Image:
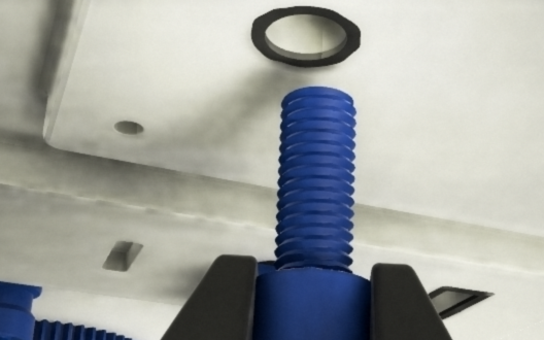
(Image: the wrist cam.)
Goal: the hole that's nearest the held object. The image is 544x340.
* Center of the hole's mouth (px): (305, 38)
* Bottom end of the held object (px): (318, 103)
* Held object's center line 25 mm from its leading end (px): (311, 329)
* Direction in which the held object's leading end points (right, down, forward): [0.04, -0.96, 0.29]
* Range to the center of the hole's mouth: 10.4 cm
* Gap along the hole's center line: 5.8 mm
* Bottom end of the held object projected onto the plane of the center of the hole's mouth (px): (320, 56)
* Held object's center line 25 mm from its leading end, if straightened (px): (312, 325)
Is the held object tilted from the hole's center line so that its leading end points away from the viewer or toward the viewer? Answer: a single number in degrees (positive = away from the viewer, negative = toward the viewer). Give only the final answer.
-3
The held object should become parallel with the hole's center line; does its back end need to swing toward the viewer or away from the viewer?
Toward
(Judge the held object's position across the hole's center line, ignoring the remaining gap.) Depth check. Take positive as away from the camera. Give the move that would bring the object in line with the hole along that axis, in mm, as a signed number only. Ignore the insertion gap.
-3.7
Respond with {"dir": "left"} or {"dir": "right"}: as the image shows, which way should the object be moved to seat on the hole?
{"dir": "left"}
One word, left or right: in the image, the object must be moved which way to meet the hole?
left
